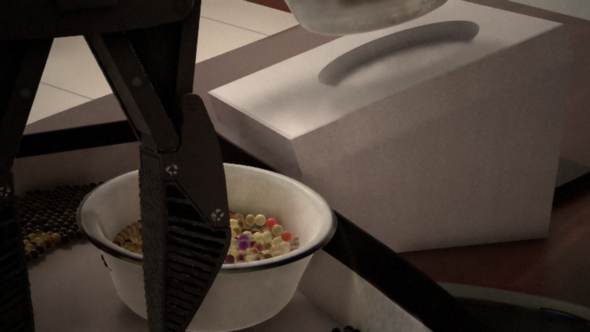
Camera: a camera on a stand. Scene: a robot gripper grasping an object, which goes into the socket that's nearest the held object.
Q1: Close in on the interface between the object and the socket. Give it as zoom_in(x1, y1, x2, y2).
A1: zoom_in(250, 0, 570, 320)
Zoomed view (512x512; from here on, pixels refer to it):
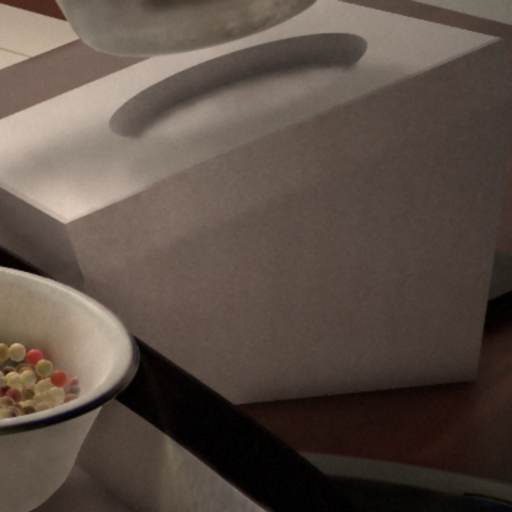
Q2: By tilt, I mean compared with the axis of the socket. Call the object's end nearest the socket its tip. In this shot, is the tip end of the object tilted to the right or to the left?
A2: It's tilted to the left.
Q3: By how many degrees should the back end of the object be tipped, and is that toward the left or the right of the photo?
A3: 4.1°, toward the left.
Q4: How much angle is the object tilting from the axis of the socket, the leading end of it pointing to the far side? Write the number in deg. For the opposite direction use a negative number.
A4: -1.7
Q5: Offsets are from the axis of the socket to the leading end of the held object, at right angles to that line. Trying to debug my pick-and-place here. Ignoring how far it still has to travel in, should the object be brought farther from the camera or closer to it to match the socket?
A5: Farther
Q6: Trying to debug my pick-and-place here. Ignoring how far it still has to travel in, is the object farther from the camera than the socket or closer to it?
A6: Closer
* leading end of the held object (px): x=213, y=32
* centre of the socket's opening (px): x=236, y=83
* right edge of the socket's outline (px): x=366, y=41
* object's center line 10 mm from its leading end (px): x=205, y=2
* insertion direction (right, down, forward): [0.32, 0.90, 0.29]
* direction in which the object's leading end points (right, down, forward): [0.25, 0.93, 0.26]
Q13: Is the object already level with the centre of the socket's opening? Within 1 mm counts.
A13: no
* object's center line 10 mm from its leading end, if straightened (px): x=203, y=3
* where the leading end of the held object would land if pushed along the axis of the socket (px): x=233, y=94
